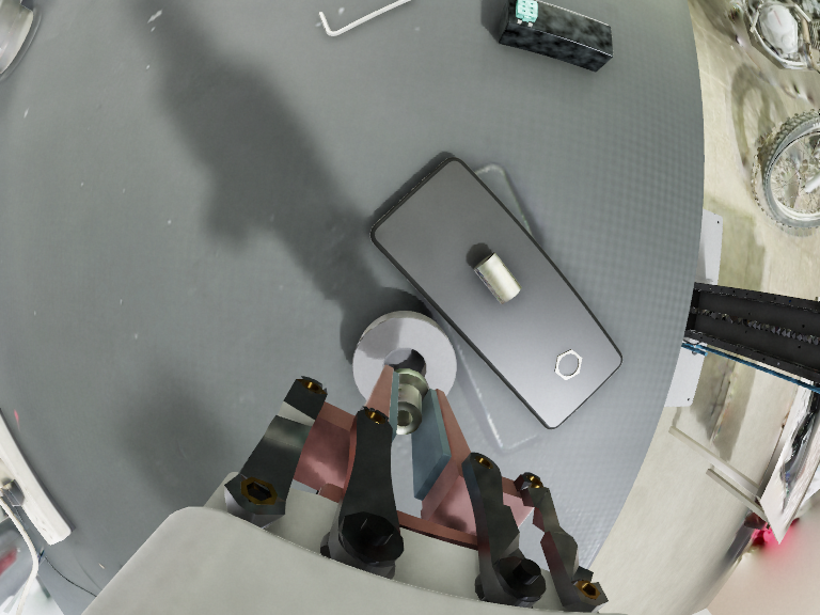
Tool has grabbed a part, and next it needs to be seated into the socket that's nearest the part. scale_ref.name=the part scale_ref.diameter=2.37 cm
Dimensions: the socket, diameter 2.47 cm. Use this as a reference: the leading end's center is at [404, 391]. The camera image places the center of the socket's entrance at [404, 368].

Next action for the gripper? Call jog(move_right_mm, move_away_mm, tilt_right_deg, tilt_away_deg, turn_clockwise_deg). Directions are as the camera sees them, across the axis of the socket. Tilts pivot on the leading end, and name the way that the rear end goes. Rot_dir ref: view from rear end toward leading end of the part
jog(0.2, -1.5, 3, -3, 0)

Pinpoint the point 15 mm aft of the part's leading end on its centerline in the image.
[403, 405]

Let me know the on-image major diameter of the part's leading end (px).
50

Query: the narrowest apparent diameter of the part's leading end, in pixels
45

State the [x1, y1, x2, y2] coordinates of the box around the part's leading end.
[380, 368, 429, 413]

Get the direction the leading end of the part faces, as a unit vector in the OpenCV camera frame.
[0.03, -0.19, 0.98]

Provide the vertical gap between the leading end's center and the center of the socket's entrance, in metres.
0.0312

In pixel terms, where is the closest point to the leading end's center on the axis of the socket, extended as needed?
[405, 388]

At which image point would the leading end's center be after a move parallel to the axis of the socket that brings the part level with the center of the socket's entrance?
[404, 371]
